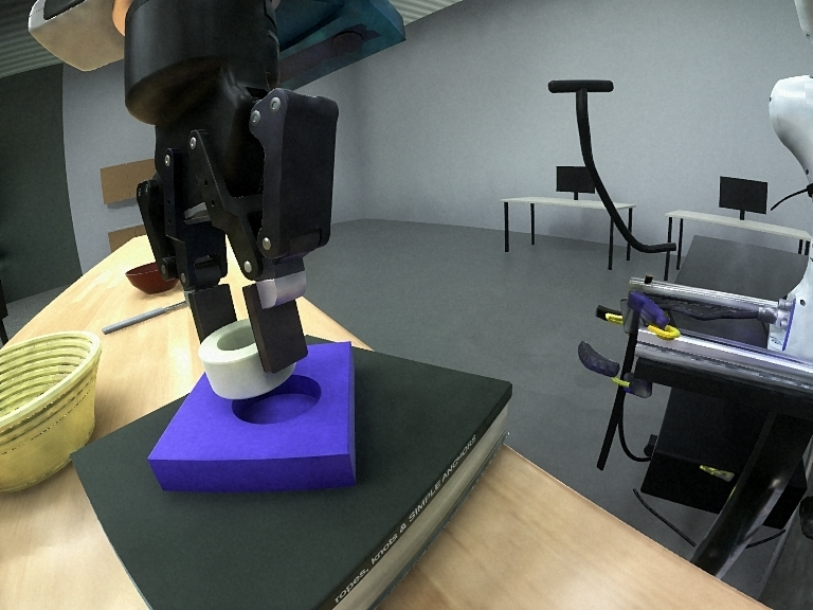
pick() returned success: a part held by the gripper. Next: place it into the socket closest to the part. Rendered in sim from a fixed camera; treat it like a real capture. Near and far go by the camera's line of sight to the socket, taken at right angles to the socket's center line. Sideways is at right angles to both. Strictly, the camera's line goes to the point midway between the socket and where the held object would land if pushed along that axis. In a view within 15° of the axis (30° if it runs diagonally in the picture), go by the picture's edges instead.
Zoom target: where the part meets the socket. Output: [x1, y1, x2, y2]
[150, 300, 360, 510]
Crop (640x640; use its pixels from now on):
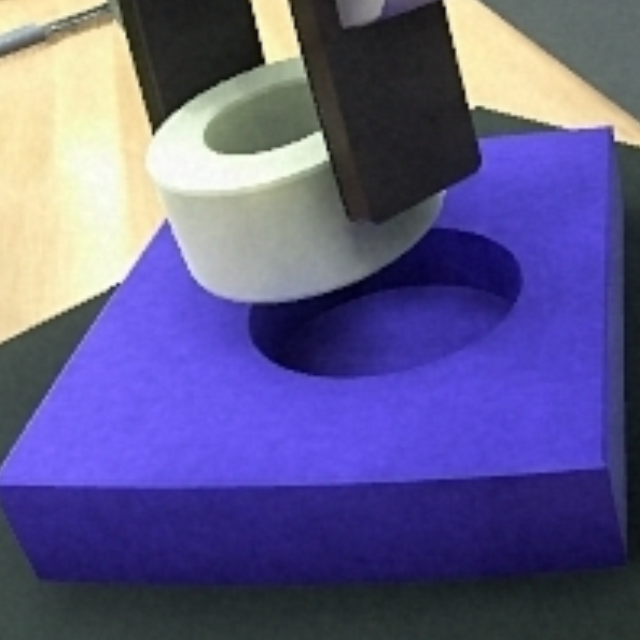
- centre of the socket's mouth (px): (383, 295)
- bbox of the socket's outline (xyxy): [247, 227, 522, 377]
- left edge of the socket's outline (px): (246, 327)
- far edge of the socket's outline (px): (365, 234)
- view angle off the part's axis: 62°
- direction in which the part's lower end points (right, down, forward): [0.13, 0.91, 0.40]

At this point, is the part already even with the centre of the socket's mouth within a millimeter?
no
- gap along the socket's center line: 14 mm
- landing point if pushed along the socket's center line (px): (334, 296)
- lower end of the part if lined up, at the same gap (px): (365, 220)

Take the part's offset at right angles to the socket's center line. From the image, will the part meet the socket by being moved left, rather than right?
No

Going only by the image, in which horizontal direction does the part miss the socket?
Leftward

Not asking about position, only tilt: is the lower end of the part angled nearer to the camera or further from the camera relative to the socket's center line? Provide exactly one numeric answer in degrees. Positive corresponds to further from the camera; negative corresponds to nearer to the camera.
3

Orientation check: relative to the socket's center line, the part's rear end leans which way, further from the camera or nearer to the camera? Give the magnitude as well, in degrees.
3° nearer

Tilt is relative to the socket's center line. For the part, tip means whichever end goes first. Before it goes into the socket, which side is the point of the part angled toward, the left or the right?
It's angled toward the right.

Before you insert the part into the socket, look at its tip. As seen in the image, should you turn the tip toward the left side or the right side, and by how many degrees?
The left side, 6 degrees
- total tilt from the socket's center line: 6°
